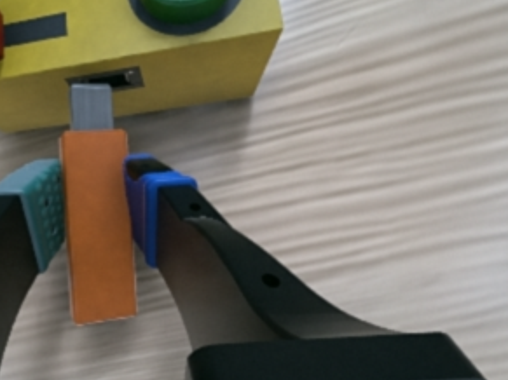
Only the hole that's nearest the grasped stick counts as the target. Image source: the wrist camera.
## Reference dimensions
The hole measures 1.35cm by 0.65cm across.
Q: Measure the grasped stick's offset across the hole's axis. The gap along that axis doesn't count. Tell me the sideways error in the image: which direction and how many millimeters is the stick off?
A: Left, 5.3 mm

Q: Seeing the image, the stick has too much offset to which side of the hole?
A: The left

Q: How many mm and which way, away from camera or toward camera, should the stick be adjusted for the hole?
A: 8.3 mm away from the camera.

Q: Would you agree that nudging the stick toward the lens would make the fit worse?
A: Yes

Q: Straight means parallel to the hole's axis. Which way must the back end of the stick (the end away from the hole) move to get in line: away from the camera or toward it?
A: Toward it

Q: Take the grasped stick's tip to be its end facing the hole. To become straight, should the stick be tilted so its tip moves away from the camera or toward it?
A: It should be tilted so its tip moves away from the camera.
